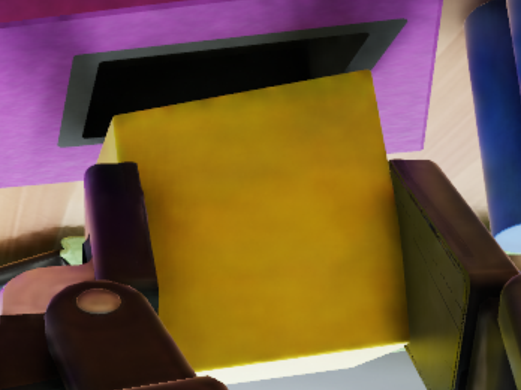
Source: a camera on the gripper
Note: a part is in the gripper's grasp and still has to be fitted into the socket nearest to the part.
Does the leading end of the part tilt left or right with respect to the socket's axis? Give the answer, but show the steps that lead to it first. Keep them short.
Leading end at [219, 123]
30 mm back along its center line: [246, 305]
If it were straight, that would be at [228, 303]
The difference has a component of 18.7 px right
At about 6.53 px/mm, that's 18.7 / 6.53 = 2.9 mm
Its rear end leans asin(2.9 / 30) = 6° that way, so its leading end points left
Answer: Left

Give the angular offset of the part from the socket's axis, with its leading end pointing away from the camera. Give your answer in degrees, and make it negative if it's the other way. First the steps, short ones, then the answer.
If it were straight, the part would be seen about 67° from end-on
It's seen about 72° from end-on
Its rear end leans 72 - 67 = 5° away from the camera, so its leading end points towards the camera
Answer: -5

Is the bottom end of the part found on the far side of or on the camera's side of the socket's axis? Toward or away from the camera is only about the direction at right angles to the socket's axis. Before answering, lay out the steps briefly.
Leading end at [219, 123], socket at [211, 90]
Gap along the axis ≈ 4.2 mm
Pushed straight in, it lands at [217, 100]
Its miss has a component of 9.5 px away from the camera
Scale that way ≈ 2.59 px/mm
Offset = 9.5 / 2.59 = 3.7 mm
Answer: Far side
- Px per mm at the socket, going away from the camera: 2.6
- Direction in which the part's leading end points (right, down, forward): [-0.11, -0.96, 0.25]
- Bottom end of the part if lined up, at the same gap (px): [213, 115]
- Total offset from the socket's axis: 3.8 mm
